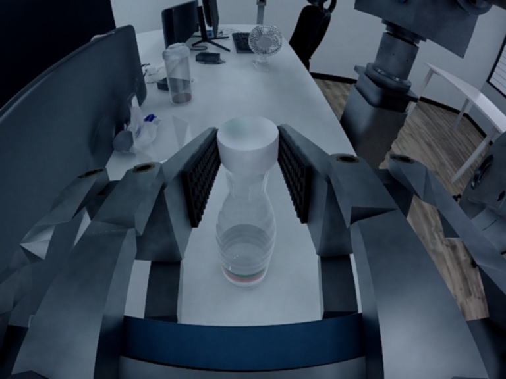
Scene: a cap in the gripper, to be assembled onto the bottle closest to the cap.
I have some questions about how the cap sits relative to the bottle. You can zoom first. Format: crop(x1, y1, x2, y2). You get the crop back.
crop(180, 120, 290, 230)
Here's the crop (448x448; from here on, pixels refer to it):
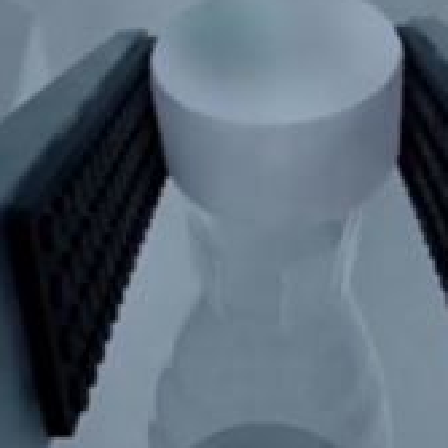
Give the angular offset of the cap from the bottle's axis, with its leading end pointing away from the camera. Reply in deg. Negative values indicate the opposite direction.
-2
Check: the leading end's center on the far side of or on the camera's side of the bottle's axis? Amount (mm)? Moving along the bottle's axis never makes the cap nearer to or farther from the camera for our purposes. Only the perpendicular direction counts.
Camera's side, 4 mm
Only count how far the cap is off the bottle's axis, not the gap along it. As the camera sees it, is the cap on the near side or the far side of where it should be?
the near side
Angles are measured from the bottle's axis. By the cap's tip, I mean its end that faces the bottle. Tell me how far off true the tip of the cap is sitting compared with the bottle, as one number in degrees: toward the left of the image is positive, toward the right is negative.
-5°
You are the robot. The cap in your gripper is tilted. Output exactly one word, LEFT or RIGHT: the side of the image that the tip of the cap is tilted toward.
RIGHT
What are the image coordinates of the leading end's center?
(281, 151)
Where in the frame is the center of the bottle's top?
(274, 207)
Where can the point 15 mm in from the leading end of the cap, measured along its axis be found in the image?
(276, 67)
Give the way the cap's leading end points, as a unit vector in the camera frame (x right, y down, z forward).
[0.03, 0.64, 0.76]
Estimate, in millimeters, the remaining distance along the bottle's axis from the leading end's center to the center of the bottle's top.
16 mm
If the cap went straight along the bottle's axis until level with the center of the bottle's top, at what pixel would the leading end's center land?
(278, 226)
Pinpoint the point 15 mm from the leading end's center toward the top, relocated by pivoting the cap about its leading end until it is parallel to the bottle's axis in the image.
(286, 69)
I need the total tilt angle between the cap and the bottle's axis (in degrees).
5 degrees
